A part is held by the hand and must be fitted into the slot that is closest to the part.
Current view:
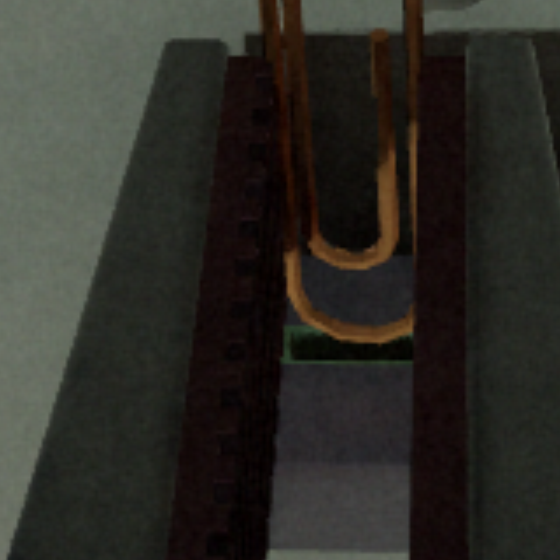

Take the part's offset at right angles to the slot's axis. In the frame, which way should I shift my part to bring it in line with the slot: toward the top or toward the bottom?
top

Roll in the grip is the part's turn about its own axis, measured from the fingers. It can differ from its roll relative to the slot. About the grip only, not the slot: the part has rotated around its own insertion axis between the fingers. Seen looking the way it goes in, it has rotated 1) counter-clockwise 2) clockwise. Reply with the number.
2

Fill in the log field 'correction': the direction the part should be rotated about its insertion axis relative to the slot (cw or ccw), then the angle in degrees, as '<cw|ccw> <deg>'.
ccw 6

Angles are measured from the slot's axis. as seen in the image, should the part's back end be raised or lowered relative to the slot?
it should be lowered.

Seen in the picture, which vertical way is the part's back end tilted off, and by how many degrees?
Up, 24°

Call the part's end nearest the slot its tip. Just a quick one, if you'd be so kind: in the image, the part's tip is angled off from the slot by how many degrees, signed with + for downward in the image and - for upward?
+24°
